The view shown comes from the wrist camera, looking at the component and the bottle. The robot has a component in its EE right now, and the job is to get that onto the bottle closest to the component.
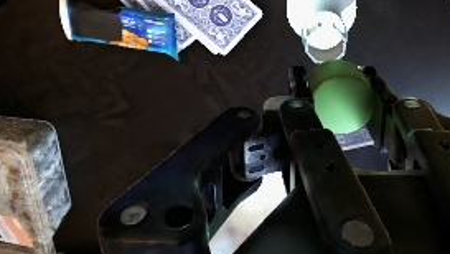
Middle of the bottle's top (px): (325, 45)
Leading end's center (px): (334, 87)
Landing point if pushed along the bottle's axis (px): (330, 58)
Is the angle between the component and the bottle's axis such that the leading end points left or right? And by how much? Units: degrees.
Left, 6.5°
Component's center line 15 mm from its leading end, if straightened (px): (337, 106)
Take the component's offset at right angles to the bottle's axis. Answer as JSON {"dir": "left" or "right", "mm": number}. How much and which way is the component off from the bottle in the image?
{"dir": "right", "mm": 1.7}
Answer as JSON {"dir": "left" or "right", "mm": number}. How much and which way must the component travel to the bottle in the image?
{"dir": "left", "mm": 1.7}
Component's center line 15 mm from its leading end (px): (341, 104)
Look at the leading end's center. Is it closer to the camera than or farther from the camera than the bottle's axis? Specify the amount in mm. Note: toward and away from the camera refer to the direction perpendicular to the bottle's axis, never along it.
Farther, 7.5 mm
